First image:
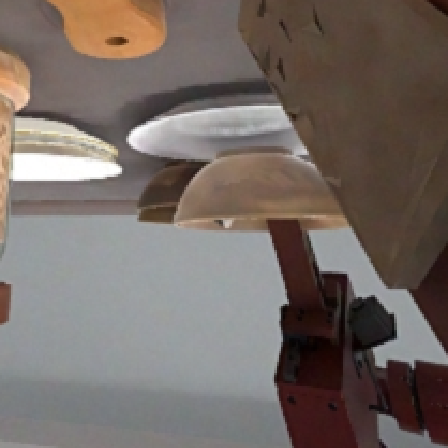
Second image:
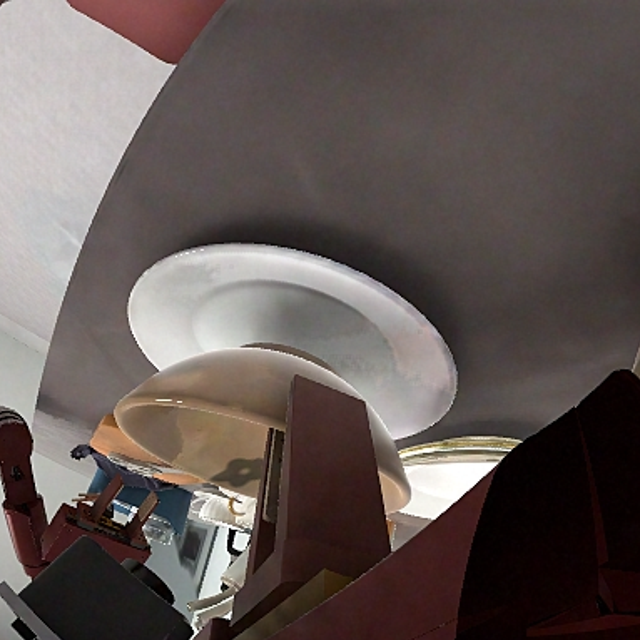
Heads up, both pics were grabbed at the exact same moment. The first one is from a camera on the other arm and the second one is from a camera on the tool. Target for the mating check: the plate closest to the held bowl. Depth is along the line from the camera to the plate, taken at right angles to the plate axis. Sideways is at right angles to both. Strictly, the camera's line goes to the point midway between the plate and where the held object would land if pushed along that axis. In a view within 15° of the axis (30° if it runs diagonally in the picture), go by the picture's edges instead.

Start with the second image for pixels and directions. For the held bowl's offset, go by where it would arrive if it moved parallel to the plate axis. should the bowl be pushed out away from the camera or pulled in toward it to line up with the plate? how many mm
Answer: pushed out away from the camera, 14.9 mm
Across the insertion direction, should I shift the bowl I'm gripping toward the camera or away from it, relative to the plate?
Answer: I should shift it away from the camera.
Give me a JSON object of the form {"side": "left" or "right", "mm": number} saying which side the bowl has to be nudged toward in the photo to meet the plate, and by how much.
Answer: {"side": "left", "mm": 1.6}
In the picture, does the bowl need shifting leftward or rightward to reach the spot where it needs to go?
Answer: It needs shifting leftward.
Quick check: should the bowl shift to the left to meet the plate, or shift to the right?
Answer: It should shift to the left.
